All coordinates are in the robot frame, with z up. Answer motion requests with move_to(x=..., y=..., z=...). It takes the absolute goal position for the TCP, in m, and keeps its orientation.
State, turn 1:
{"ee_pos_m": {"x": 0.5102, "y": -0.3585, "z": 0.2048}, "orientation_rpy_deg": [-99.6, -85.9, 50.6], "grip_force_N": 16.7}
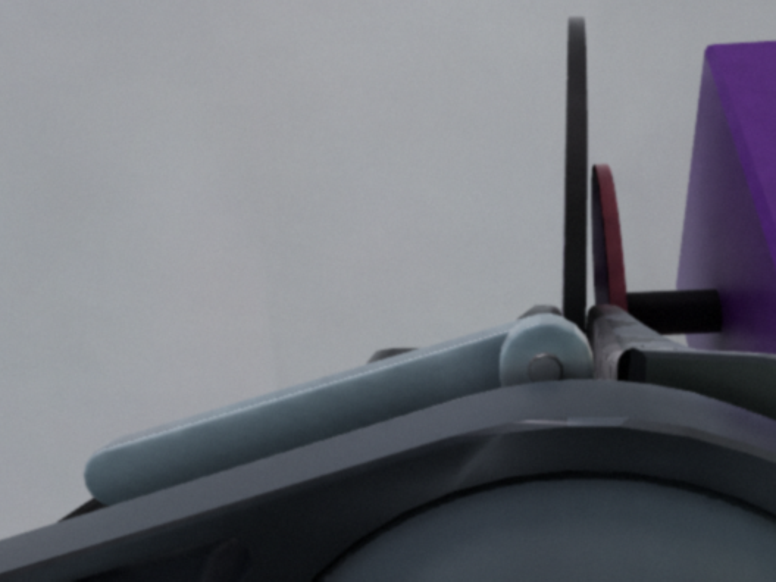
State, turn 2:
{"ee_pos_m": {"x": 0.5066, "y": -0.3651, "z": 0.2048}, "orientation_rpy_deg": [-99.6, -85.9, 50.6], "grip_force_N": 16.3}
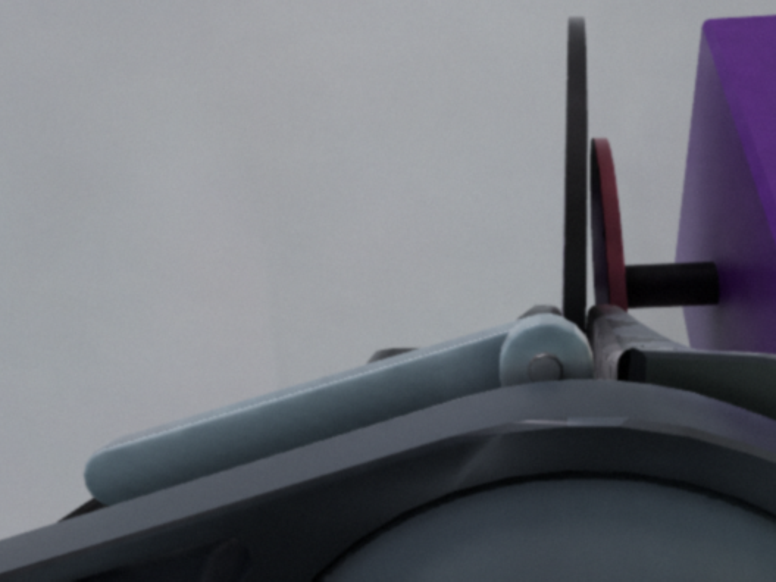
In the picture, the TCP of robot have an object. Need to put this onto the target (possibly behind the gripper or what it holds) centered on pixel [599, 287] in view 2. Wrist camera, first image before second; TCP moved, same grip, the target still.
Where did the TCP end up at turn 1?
{"x": 0.5102, "y": -0.3585, "z": 0.2048}

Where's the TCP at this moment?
{"x": 0.5066, "y": -0.3651, "z": 0.2048}
